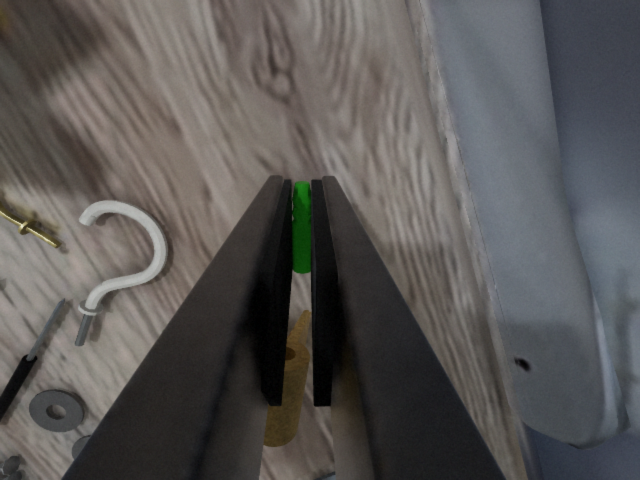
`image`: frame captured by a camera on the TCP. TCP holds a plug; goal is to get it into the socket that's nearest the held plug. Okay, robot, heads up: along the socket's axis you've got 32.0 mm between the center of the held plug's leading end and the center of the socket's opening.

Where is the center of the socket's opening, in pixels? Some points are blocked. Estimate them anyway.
[284, 353]
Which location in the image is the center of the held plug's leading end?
[302, 268]
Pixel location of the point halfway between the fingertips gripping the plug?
[302, 223]
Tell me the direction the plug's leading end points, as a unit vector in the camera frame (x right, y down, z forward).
[-0.02, 0.91, 0.41]
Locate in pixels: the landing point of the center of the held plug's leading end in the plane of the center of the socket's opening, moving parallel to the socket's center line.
[289, 353]
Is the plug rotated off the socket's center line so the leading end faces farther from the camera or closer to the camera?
Farther
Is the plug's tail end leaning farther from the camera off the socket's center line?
No
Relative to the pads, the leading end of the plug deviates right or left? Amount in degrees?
Right, 0.2°
